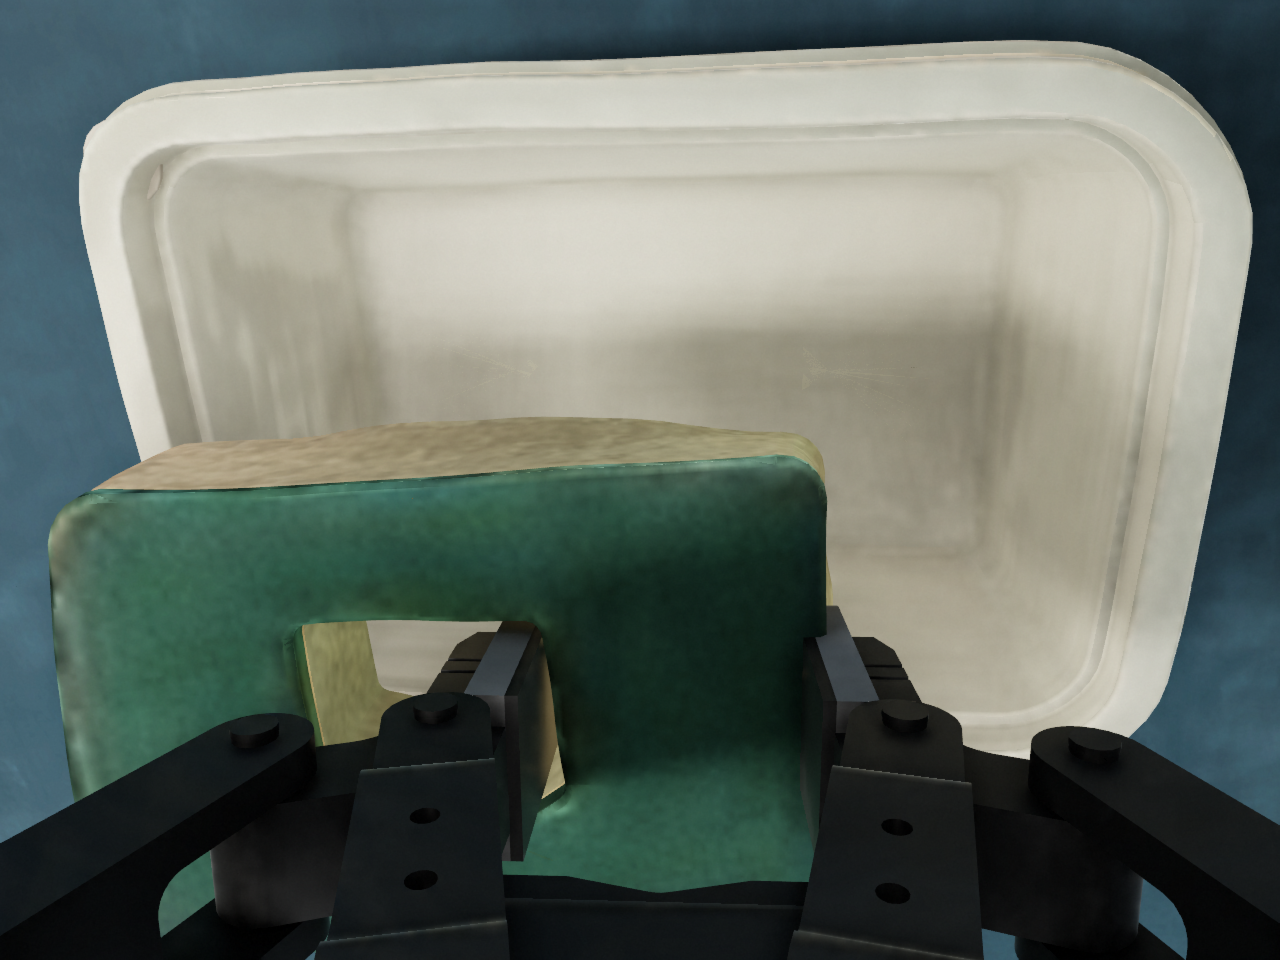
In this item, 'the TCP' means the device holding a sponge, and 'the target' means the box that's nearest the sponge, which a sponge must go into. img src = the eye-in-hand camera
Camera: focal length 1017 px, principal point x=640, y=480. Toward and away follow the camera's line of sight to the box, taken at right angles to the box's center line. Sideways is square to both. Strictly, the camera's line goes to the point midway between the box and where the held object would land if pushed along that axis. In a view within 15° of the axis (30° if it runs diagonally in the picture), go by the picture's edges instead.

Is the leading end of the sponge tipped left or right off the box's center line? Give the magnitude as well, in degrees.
0°
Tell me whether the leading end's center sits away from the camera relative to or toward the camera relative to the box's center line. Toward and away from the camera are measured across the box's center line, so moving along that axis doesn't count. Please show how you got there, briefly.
Leading end at x=494, y=633, box at x=628, y=469
Gap along the axis ≈ 17.0 mm
Pushed straight in, it lands at x=520, y=584
Its miss has a component of 150.4 px away from the camera
Scale that way ≈ 4.99 px/mm
Offset = 150.4 / 4.99 = 30.1 mm
Answer: away
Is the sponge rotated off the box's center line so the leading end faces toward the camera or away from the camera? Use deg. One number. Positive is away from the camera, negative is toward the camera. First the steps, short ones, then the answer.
If it were straight, the sponge would be seen about 36° from end-on
It's seen about 24° from end-on
Its back end leans 36 - 24 = 12° toward the camera, so its leading end points away from the camera
Answer: 12
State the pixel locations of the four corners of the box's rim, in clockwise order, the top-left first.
x=100, y=138, x=1219, y=107, x=1103, y=766, x=232, y=711
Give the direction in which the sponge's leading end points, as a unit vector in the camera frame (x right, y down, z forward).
[0.05, -0.21, 0.98]
